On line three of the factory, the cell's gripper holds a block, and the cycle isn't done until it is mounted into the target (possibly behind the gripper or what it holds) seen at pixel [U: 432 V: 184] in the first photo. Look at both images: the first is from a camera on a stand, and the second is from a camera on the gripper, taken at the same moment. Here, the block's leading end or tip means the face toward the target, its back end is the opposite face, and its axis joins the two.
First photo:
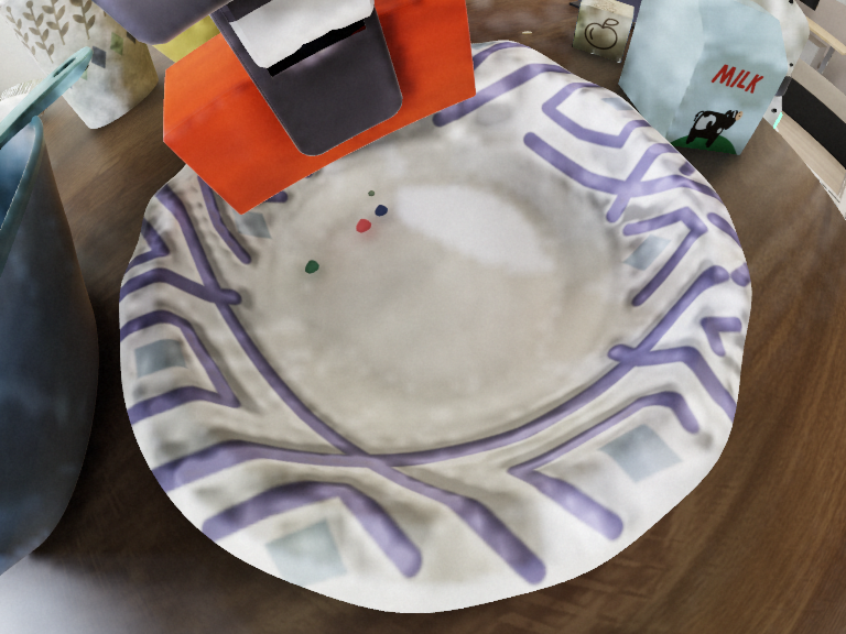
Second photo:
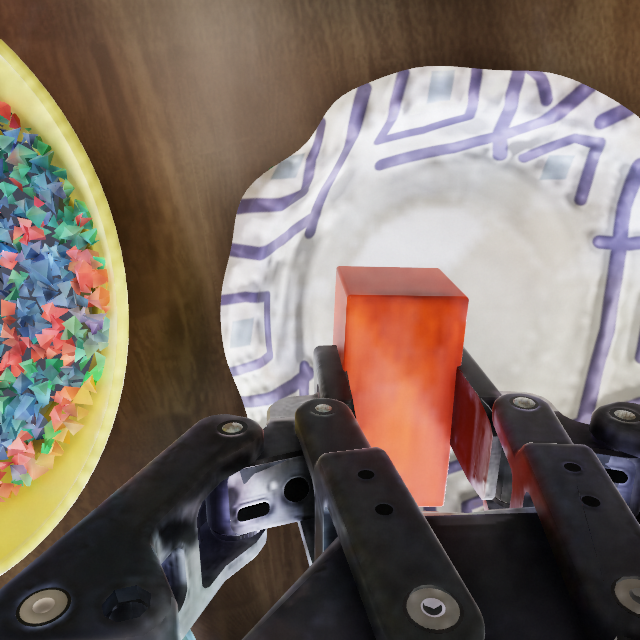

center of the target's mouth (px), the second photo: (463, 319)
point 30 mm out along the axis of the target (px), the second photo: (488, 336)
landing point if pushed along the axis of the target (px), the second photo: (378, 358)
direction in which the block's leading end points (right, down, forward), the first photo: [0.17, 0.29, 0.94]
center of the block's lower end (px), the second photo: (380, 364)
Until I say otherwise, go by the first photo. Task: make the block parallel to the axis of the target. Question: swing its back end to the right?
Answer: yes
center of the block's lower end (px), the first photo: (337, 114)
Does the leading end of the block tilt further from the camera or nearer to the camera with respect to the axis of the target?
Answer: further
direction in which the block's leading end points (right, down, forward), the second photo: [-0.07, -0.33, 0.94]
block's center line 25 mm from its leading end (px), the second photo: (397, 403)
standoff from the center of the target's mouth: 8.4 mm
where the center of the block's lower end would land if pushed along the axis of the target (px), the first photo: (343, 141)
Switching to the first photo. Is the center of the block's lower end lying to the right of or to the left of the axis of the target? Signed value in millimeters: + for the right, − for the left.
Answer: -19.0
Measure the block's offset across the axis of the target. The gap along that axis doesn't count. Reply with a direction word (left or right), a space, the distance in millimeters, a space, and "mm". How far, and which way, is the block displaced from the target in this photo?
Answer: left 19.0 mm
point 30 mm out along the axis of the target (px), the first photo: (428, 61)
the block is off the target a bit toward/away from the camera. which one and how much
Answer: away, 20.6 mm
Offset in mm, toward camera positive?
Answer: -20.6 mm
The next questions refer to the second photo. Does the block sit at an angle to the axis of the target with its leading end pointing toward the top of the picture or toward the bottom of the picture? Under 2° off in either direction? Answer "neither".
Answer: up
